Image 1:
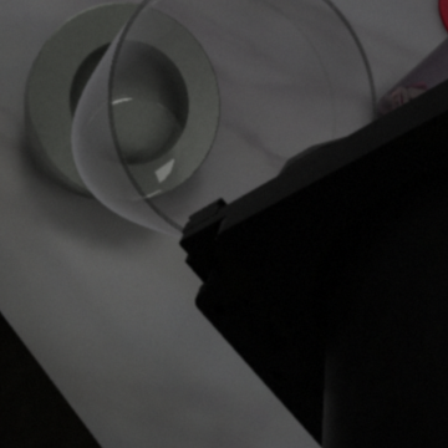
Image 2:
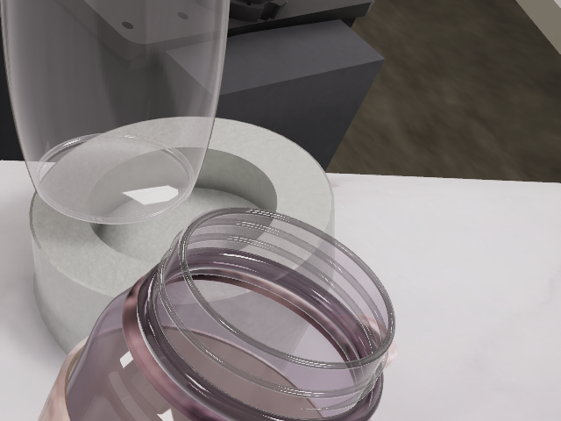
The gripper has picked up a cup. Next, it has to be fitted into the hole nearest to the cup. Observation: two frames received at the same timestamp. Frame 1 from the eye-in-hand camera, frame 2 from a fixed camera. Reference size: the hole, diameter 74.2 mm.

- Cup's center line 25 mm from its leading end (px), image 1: (143, 143)
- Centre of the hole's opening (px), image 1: (131, 102)
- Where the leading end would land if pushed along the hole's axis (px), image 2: (115, 196)
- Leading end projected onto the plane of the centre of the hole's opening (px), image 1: (128, 147)
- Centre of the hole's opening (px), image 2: (182, 203)
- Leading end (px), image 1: (132, 147)
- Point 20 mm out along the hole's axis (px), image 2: (179, 162)

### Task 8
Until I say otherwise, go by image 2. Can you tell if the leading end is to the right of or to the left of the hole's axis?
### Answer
Left
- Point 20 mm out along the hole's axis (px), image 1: (142, 99)
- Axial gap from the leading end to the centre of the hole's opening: 7.9 mm

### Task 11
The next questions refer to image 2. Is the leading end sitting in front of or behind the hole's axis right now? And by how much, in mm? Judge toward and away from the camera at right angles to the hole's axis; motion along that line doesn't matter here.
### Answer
7.6 mm behind
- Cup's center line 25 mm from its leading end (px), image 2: (114, 125)
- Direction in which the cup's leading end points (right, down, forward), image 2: [-0.05, 0.83, 0.56]

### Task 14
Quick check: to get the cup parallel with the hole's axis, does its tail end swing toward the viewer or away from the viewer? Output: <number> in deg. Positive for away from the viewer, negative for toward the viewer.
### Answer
-4

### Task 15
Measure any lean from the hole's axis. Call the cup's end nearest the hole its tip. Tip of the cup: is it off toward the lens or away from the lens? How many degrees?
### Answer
Toward the lens, 4°
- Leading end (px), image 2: (114, 180)

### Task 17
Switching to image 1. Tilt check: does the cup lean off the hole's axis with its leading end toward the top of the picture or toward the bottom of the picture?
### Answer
Down

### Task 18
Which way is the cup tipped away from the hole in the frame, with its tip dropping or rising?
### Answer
dropping
